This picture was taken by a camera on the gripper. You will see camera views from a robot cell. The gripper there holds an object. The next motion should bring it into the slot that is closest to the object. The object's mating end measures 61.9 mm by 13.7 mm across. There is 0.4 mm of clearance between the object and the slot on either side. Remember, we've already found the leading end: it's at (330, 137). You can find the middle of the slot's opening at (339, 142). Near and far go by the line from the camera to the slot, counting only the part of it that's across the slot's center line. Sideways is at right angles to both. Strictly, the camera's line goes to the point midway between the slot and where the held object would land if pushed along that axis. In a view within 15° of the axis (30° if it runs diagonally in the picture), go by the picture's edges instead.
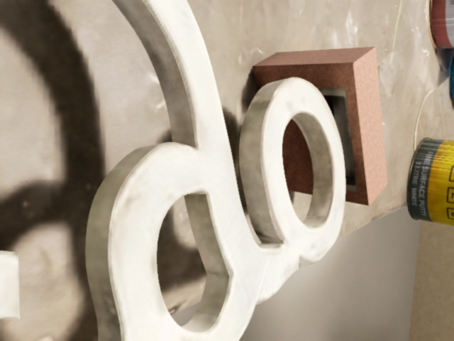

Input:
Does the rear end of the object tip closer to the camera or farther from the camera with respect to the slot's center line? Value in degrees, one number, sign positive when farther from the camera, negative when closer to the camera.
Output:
-9
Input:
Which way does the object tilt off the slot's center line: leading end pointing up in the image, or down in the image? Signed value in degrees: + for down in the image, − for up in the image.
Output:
0
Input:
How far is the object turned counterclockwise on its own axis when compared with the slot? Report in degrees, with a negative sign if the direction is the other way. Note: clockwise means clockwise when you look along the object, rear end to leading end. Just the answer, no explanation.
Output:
10
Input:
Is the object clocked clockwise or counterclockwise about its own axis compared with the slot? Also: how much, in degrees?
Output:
Counterclockwise, 10 degrees
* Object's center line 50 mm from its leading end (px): (294, 169)
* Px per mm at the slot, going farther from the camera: 1.3
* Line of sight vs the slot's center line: 39 degrees
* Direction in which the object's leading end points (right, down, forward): [0.56, -0.40, 0.72]
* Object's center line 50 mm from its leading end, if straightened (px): (286, 176)
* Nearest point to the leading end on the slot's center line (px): (334, 146)
